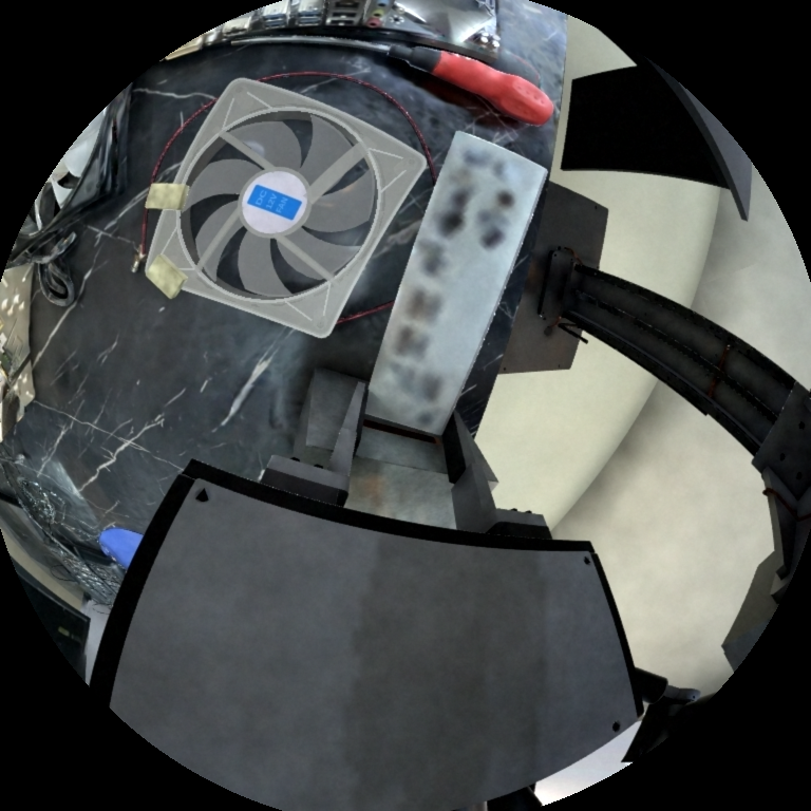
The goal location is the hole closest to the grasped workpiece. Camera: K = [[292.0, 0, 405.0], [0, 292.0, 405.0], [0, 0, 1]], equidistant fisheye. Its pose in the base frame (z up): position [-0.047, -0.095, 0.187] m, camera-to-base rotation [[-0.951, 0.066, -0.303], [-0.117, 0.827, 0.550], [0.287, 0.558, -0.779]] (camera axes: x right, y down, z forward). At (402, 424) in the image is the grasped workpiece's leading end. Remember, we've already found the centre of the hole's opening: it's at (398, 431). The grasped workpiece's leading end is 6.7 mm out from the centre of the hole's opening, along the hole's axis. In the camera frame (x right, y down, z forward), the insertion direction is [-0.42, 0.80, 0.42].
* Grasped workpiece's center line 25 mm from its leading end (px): (416, 385)
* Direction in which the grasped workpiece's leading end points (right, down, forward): [-0.32, 0.86, 0.41]
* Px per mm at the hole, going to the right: 1.7
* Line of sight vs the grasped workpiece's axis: 62°
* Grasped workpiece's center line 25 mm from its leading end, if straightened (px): (421, 388)
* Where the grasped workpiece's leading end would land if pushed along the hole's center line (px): (397, 432)
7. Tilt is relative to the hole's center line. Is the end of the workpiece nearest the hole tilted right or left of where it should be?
right
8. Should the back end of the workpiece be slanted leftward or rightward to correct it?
It should be slanted rightward.
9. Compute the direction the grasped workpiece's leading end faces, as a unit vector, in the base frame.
[0.23, 0.97, 0.07]
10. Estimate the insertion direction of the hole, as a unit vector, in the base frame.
[0.32, 0.95, 0.00]
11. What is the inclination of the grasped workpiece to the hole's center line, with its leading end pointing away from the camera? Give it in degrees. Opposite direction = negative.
0
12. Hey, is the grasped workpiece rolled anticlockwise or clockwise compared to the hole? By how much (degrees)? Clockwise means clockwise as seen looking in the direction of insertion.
15° clockwise
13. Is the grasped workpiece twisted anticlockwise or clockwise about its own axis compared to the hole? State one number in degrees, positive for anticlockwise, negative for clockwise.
-15
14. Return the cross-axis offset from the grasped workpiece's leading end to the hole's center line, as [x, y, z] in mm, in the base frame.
[-0.8, 0.3, -1.4]
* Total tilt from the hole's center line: 7°
